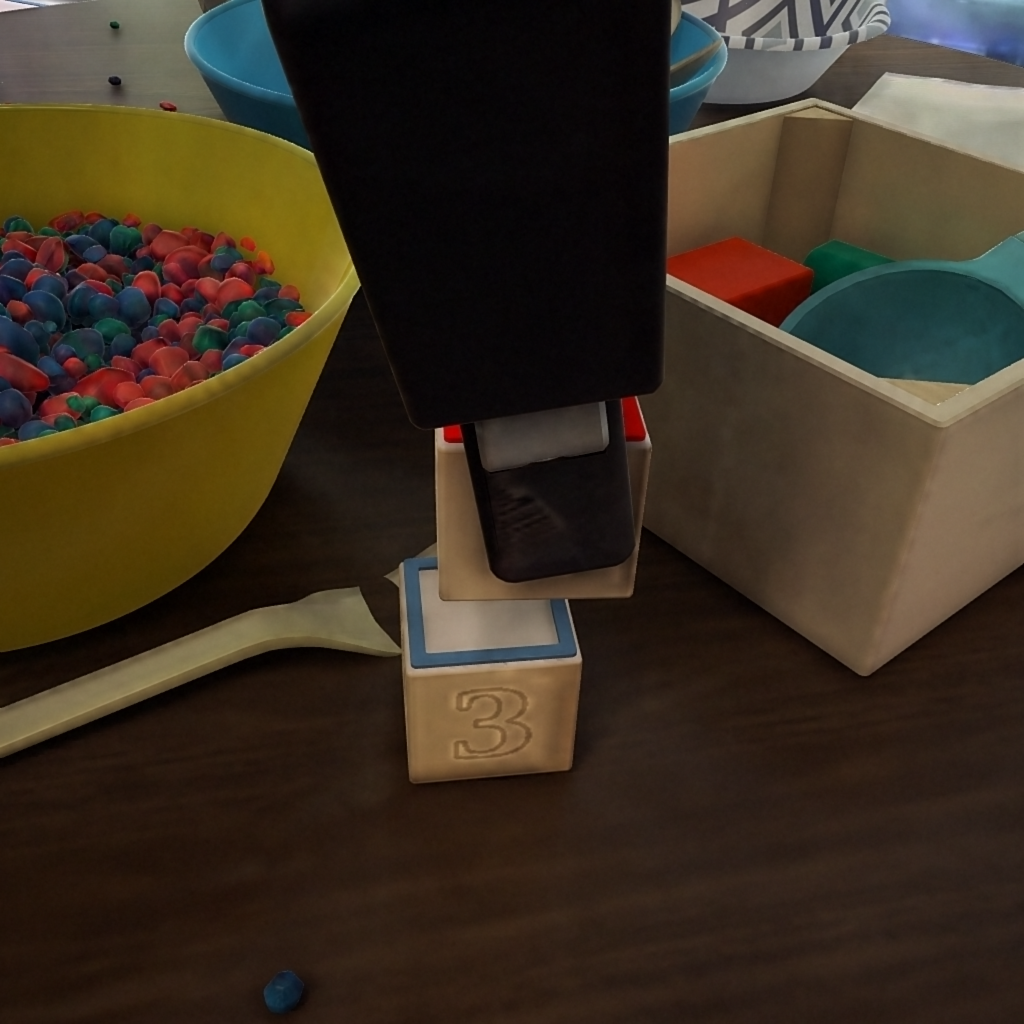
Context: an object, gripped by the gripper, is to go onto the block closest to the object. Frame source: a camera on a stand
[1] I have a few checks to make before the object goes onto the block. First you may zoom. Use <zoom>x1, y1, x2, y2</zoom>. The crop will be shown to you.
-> <zoom>320, 430, 790, 900</zoom>
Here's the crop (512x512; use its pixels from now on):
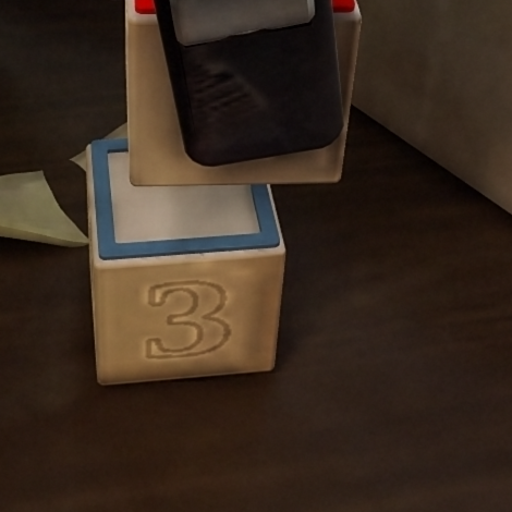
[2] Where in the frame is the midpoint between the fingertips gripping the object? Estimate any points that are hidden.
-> (247, 73)
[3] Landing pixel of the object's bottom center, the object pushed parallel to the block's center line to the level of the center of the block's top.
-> (223, 209)
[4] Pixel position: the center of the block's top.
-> (181, 189)
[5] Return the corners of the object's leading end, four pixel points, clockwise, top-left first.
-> (125, 64), (311, 61), (341, 185), (129, 191)
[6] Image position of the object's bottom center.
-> (227, 121)
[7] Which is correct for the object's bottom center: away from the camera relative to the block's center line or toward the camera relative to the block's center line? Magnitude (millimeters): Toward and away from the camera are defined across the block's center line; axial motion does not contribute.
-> Toward, 4.5 mm
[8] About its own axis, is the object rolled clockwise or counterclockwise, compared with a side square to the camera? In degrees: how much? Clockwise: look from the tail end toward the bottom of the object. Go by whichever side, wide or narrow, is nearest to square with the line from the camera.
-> Counterclockwise, 7°
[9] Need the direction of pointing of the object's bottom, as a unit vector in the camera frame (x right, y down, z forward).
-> [-0.03, 0.80, 0.60]
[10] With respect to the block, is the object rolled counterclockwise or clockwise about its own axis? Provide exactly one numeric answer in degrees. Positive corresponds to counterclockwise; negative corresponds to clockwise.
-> -3
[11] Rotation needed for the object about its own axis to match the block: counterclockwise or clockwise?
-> Counterclockwise
